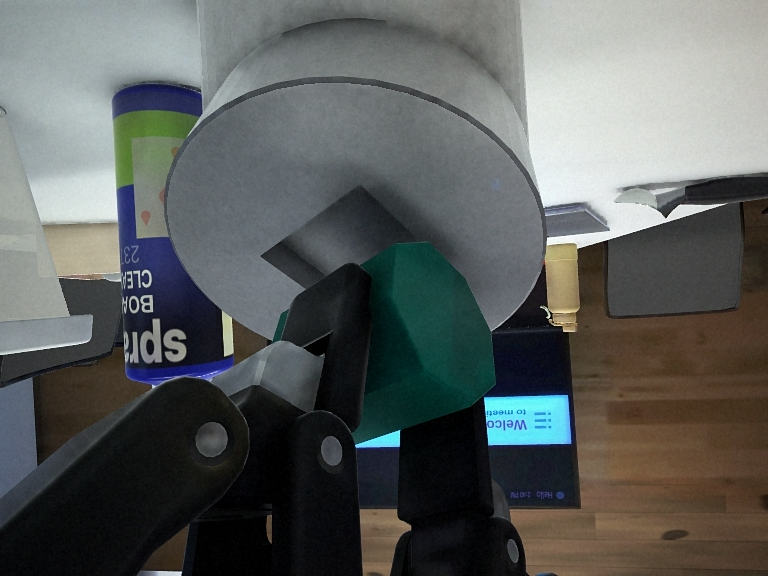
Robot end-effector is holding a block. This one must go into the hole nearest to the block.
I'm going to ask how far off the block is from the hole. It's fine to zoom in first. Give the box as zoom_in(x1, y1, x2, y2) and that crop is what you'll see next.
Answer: zoom_in(150, 10, 610, 470)
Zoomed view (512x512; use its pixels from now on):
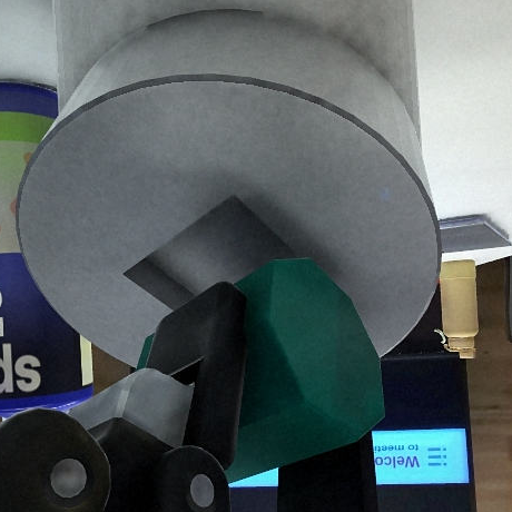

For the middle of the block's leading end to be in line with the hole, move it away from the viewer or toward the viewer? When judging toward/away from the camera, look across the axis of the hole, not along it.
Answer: Away

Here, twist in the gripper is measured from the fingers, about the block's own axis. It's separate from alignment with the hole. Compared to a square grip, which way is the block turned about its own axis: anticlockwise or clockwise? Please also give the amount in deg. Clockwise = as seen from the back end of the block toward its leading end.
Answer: 1.1 degrees anticlockwise

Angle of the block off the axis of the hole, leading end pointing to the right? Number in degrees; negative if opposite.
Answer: 0.9

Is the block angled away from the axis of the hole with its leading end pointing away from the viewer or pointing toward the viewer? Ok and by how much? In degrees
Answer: 1.8 degrees away

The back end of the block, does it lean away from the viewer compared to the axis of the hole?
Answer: No

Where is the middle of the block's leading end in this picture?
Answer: (265, 313)

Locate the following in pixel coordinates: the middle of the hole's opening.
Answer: (227, 281)

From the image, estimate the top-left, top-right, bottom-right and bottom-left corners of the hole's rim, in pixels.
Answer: (122, 273), (233, 193), (333, 289), (222, 345)

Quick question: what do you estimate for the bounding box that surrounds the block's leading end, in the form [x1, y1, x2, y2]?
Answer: [183, 252, 354, 362]

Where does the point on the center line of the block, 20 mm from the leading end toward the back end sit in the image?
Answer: (258, 379)

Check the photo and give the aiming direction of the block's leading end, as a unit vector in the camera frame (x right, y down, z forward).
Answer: [0.09, -0.72, 0.69]

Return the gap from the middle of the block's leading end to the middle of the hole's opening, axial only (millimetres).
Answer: 12

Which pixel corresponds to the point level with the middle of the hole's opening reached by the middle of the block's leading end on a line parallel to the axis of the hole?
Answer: (268, 279)

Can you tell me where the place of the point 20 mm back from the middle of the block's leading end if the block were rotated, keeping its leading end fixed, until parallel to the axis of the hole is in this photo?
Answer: (259, 380)
